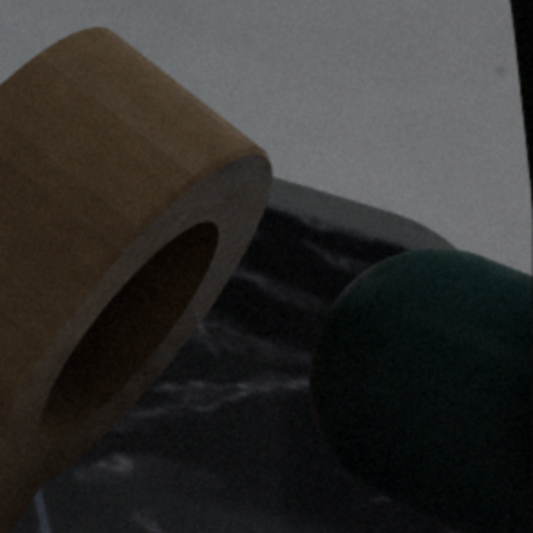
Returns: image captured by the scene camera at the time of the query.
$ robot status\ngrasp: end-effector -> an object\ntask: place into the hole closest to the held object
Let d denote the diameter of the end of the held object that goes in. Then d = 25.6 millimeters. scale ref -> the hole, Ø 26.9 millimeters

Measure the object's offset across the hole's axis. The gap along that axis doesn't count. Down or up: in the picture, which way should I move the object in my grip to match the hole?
down
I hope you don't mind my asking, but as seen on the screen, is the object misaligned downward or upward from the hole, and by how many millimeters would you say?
Upward, 12 mm
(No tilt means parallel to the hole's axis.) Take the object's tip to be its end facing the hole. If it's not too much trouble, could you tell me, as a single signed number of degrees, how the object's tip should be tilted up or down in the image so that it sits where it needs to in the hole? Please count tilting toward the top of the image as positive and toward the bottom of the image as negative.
+14°
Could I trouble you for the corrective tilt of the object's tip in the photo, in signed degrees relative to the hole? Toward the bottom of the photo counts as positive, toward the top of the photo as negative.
-14°
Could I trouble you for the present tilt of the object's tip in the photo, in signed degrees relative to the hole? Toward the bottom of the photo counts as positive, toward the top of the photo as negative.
+14°
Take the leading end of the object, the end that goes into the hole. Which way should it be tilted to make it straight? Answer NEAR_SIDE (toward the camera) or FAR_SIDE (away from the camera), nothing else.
NEAR_SIDE
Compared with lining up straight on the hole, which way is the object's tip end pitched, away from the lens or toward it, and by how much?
Away from the lens, 12°
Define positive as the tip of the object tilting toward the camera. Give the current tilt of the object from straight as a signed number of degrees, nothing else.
-12
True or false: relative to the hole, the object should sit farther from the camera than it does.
False
